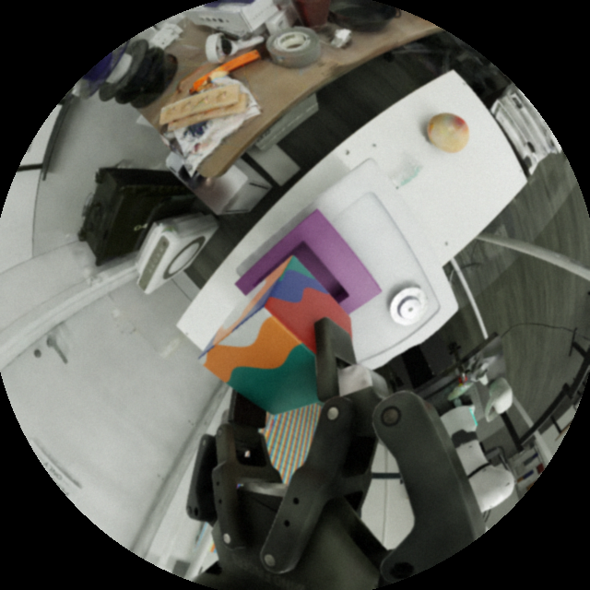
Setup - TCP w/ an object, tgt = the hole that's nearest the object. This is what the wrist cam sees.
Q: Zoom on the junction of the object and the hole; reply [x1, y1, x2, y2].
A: [130, 160, 400, 430]
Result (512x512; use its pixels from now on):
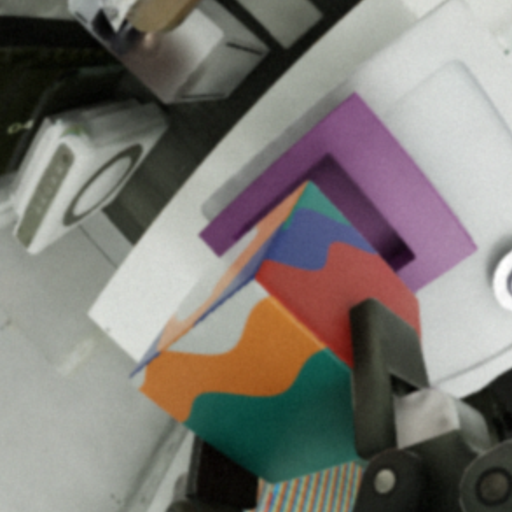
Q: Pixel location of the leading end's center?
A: (307, 286)
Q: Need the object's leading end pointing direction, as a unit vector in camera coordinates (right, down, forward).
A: [0.17, -0.49, 0.86]
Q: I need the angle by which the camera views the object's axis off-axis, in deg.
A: 36°
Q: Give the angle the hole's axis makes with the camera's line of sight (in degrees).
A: 24°
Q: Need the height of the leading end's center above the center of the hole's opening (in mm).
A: 46.3 mm
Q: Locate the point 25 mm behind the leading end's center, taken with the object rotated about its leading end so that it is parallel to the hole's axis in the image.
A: (293, 326)
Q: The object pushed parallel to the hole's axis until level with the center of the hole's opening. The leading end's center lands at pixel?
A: (323, 238)
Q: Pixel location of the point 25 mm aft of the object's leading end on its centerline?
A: (291, 332)
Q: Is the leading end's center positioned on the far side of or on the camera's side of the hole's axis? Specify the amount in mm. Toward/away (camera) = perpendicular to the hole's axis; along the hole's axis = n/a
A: camera's side, 4.2 mm
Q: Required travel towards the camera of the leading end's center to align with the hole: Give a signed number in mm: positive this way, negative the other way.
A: -4.2
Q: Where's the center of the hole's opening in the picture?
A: (322, 246)
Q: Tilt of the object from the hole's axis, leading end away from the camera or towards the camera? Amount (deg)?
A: towards, 5°
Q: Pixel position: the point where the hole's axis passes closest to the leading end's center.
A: (305, 297)
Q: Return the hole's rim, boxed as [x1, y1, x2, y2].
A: [231, 151, 417, 325]
